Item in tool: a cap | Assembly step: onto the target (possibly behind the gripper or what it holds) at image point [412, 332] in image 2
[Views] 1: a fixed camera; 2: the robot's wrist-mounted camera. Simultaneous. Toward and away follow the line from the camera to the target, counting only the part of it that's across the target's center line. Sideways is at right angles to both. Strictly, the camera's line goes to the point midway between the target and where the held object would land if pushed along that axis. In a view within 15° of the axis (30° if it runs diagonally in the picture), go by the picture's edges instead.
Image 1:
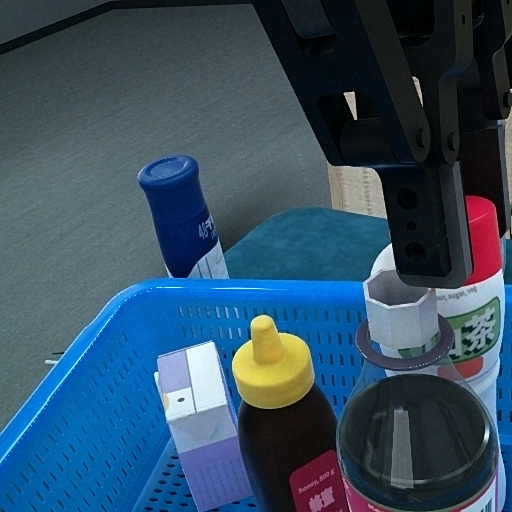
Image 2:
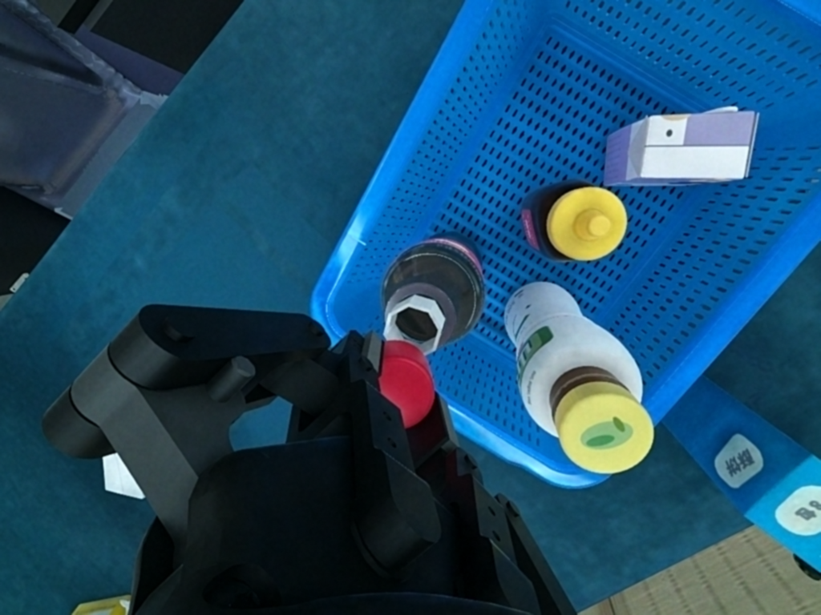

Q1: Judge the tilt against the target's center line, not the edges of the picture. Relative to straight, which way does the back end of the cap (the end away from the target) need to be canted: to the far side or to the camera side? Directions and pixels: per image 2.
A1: Far side
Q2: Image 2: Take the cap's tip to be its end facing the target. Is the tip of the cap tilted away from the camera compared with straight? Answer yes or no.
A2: yes
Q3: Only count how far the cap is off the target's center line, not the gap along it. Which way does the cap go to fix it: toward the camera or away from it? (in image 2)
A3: Toward the camera, 18 mm.
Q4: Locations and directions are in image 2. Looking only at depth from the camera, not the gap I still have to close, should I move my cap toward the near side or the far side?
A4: Toward the near side.
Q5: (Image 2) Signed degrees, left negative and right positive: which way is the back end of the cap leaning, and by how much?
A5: +11°
